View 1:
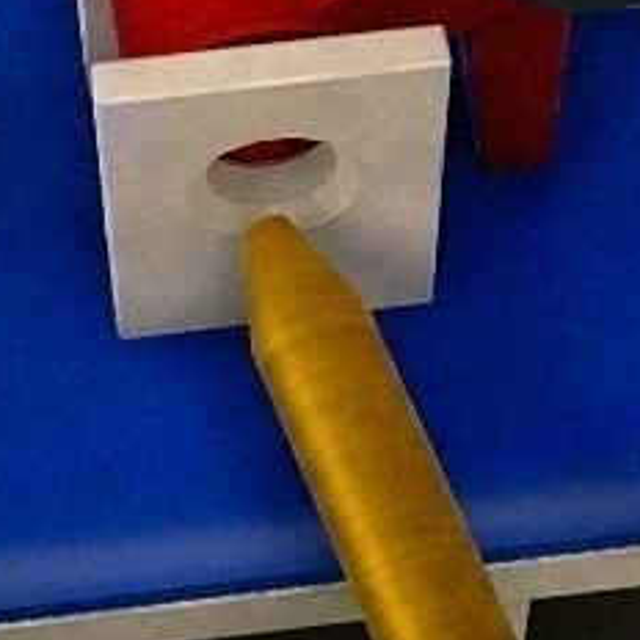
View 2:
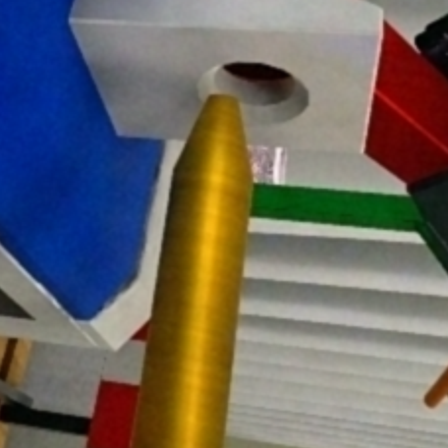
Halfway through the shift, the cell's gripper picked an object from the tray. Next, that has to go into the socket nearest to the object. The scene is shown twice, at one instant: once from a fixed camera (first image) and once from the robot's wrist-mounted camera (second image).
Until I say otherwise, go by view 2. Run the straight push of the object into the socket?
No. Swing the object's rear end 2° left and 13° toward the camera, pivoting on its leading end. Shift the object 3.0 mm right. Then slide it straight in.

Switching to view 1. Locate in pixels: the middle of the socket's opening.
(274, 185)

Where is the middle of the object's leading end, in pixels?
(266, 229)

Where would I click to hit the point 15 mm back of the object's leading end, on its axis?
(349, 421)

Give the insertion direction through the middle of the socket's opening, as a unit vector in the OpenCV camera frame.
[-0.12, -0.86, 0.50]

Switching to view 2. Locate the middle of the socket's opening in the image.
(253, 94)

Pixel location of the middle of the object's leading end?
(223, 99)

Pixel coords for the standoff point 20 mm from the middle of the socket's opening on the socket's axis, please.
(224, 282)

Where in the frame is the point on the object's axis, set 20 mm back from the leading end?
(196, 301)

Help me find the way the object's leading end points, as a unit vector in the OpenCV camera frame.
[0.14, -0.93, 0.33]

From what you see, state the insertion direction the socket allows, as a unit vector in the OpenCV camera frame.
[0.18, -0.83, 0.53]

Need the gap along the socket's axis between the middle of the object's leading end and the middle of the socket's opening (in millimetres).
1.4

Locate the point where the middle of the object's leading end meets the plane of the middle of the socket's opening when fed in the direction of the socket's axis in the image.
(225, 87)

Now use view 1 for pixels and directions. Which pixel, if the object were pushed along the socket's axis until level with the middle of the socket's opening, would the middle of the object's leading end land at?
(263, 210)

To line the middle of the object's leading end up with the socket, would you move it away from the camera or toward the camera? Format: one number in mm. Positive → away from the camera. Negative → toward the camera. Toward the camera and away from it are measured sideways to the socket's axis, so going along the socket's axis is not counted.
-2.9

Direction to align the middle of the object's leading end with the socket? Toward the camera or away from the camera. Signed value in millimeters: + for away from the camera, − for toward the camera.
-2.9
